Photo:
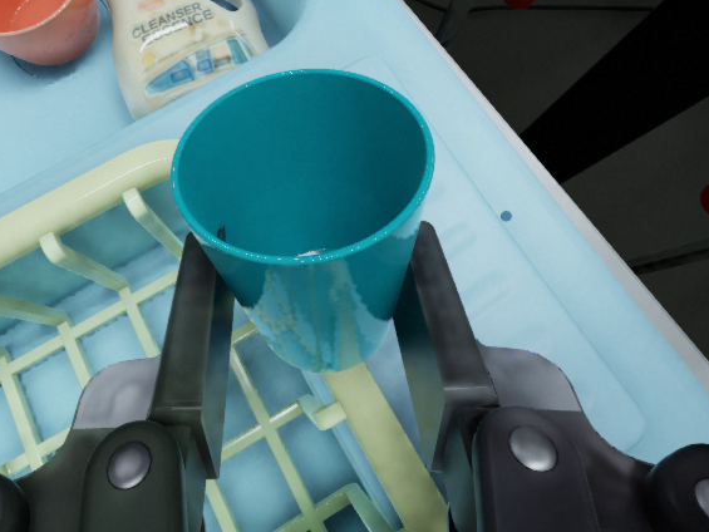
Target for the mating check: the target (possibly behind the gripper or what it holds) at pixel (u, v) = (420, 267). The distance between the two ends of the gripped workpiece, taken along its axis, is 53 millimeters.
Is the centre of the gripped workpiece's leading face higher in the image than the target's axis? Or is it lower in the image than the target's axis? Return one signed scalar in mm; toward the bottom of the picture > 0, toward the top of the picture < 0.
+11

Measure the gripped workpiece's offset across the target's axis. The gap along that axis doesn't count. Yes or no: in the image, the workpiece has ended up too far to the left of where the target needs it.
Yes

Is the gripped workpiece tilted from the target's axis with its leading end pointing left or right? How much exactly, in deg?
6 degrees right

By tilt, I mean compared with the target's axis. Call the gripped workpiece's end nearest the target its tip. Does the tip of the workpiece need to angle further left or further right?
Further left

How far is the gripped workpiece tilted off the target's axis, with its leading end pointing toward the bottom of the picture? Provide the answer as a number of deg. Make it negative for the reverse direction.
+23

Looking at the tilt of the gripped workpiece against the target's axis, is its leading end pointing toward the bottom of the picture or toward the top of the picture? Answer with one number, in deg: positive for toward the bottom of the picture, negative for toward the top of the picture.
+23
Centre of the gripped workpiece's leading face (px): (324, 307)
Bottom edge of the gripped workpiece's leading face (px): (324, 375)
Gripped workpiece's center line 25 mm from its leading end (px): (314, 248)
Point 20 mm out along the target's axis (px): (440, 254)
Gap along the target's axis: 14 mm
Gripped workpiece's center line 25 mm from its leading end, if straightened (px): (330, 297)
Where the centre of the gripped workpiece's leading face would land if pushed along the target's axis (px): (321, 311)
